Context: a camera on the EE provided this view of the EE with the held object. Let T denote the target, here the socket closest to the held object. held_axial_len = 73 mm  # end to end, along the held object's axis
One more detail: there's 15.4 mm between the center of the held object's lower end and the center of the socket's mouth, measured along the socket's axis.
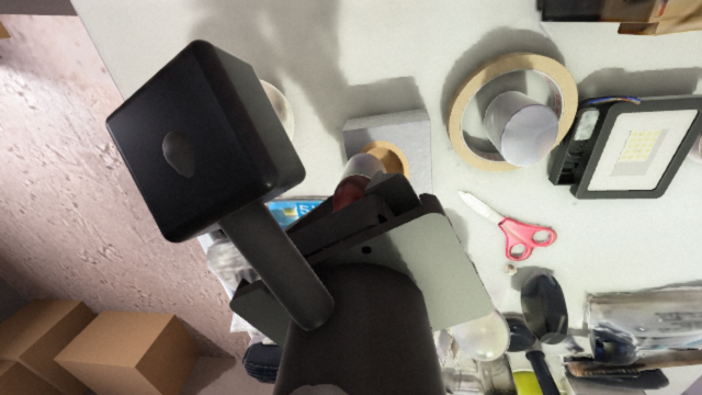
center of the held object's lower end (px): (365, 180)
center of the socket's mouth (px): (381, 172)
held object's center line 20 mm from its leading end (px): (364, 187)
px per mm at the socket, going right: 1.1
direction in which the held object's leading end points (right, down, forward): [0.12, -0.36, 0.93]
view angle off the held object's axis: 18°
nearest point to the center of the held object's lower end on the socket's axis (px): (381, 180)
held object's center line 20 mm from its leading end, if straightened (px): (363, 191)
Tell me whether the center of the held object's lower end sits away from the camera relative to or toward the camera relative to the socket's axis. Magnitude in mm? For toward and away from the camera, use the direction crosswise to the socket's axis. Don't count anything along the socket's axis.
away, 1.3 mm
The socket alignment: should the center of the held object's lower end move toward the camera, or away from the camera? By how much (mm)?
toward, 1.3 mm
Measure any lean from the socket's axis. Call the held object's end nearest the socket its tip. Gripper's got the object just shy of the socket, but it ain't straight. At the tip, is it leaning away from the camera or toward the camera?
Away
